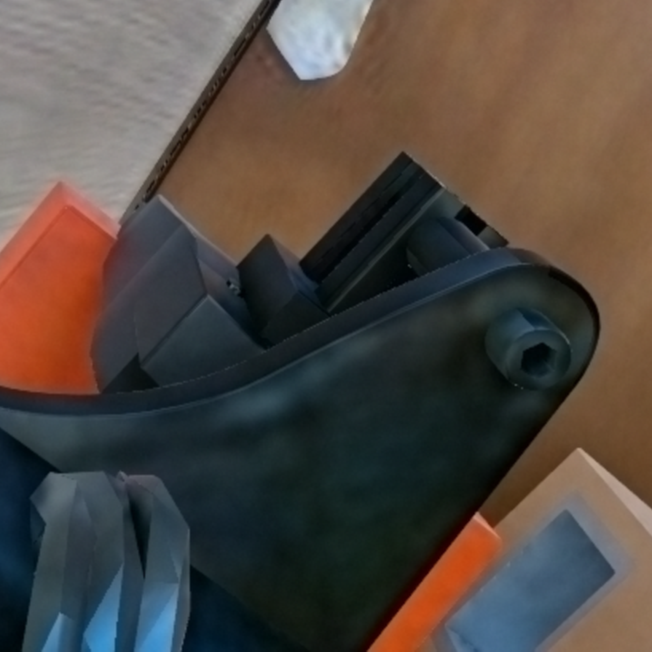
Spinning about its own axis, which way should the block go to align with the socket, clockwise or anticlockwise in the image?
It should go clockwise.
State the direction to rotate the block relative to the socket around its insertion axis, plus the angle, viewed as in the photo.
clockwise, 7°
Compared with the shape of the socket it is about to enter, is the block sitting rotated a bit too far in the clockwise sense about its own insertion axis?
No
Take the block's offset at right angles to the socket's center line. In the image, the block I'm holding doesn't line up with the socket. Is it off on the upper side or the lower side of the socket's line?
lower
